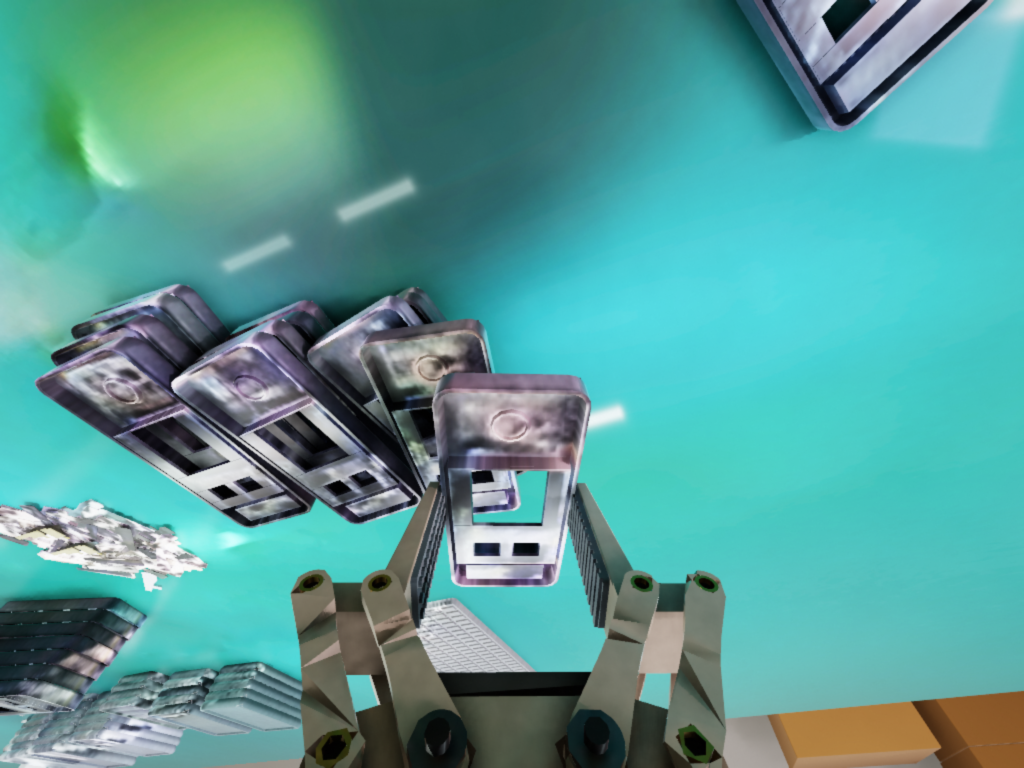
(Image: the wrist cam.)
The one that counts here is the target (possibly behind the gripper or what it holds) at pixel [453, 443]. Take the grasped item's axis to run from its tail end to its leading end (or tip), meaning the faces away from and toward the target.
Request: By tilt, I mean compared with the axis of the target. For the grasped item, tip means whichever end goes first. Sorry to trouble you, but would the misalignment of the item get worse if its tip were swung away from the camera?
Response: Yes
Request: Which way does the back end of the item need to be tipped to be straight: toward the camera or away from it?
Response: The back end needs to be tipped away from the camera.
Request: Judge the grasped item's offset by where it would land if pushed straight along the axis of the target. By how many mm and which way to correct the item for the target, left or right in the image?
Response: 28.5 mm left
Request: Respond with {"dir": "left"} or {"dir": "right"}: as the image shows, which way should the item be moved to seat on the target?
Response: {"dir": "left"}
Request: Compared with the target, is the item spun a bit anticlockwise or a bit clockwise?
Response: clockwise
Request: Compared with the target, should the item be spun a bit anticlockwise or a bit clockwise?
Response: anticlockwise
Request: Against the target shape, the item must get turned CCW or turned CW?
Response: CCW
